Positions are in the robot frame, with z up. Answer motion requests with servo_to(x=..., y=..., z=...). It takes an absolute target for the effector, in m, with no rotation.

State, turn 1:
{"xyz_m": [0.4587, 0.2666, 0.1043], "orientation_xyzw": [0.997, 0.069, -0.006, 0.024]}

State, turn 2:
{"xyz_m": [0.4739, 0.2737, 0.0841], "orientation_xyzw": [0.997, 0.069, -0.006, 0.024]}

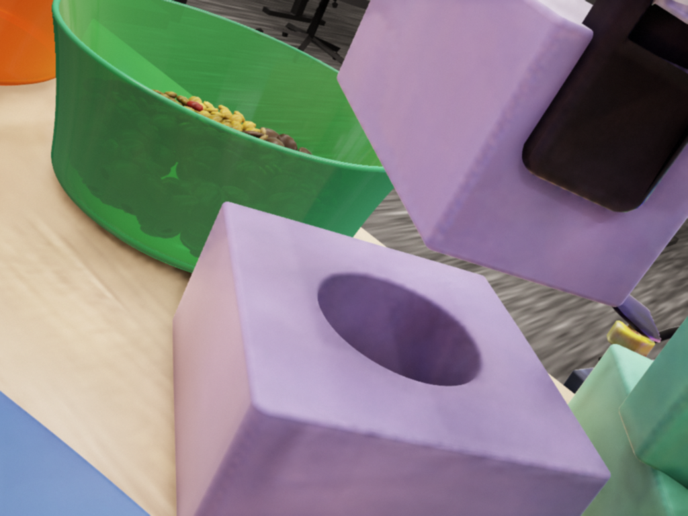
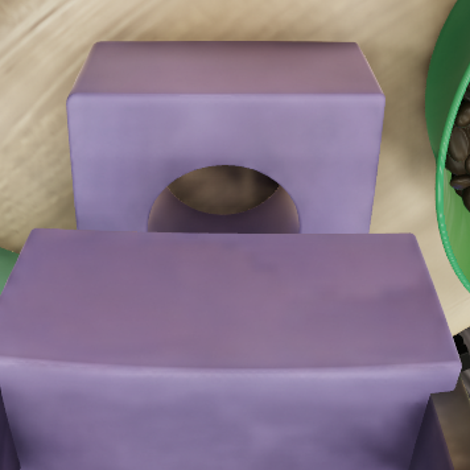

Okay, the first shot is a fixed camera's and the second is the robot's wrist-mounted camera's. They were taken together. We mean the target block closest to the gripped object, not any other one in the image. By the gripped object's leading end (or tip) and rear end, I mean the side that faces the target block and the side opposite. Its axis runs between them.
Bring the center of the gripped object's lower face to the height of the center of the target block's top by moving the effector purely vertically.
servo_to(x=0.4739, y=0.2737, z=0.0481)
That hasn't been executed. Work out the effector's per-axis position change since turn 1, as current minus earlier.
[0.0152, 0.0071, -0.0202]
